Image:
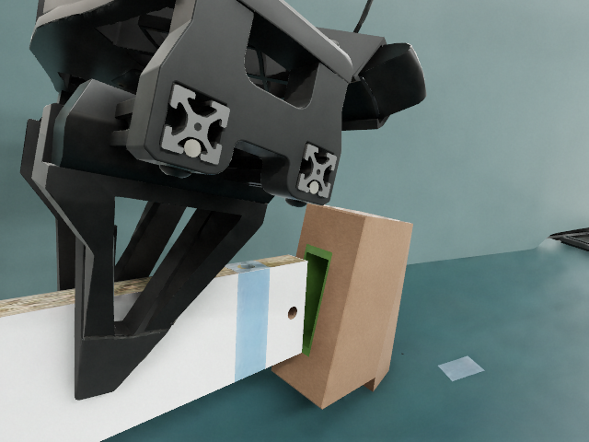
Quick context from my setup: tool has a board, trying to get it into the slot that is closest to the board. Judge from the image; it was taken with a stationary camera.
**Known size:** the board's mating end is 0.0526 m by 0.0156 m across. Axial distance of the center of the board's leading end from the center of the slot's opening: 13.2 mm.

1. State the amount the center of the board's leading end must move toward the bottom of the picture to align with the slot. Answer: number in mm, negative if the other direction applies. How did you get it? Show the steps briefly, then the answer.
Leading end at (295, 302), slot at (307, 299)
Gap along the axis ≈ 13.2 mm
Pushed straight in, it lands at (309, 300)
Its miss has a component of 1.4 px toward the bottom of the picture
Scale that way ≈ 1.73 px/mm
Offset = 1.4 / 1.73 = 0.8 mm
Final answer: -0.8
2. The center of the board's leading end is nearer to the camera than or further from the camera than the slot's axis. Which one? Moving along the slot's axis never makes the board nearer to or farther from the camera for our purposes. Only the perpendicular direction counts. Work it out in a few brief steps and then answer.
Leading end at (295, 302), slot at (307, 299)
Gap along the axis ≈ 13.2 mm
Pushed straight in, it lands at (309, 300)
Its miss has a component of 1.9 px nearer to the camera
Scale that way ≈ 1.3 px/mm
Offset = 1.9 / 1.3 = 1.5 mm
Final answer: Nearer
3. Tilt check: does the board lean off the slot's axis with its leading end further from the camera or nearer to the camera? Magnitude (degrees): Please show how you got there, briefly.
Leading end at (295, 302)
50 mm back along its center line: (215, 326)
If it were straight, that would be at (222, 315)
The difference has a component of 9.4 px further from the camera
At about 1.31 px/mm, that's 9.4 / 1.31 = 7.2 mm
Its rear end leans asin(7.2 / 50) = 8° that way, so its leading end points nearer to the camera
Final answer: Nearer, 8 deg
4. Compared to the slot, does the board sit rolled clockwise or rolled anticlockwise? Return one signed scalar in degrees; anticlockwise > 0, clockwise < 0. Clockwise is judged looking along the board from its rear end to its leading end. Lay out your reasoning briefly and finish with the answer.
Across its leading end, its midline runs from (292, 346) to (298, 257)
Matched to the slot, that would run from (290, 345) to (300, 258)
So it's rolled about 4° anticlockwise
Final answer: +4
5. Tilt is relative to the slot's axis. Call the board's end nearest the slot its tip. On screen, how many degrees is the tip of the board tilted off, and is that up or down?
5°, up
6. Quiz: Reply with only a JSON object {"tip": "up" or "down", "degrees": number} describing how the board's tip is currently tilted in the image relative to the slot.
{"tip": "up", "degrees": 5}
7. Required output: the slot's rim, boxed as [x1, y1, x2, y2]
[288, 251, 328, 348]
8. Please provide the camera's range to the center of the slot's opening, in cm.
20.1 cm
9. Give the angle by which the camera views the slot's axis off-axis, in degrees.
40 deg
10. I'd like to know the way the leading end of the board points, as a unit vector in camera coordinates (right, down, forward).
[0.74, -0.05, 0.67]
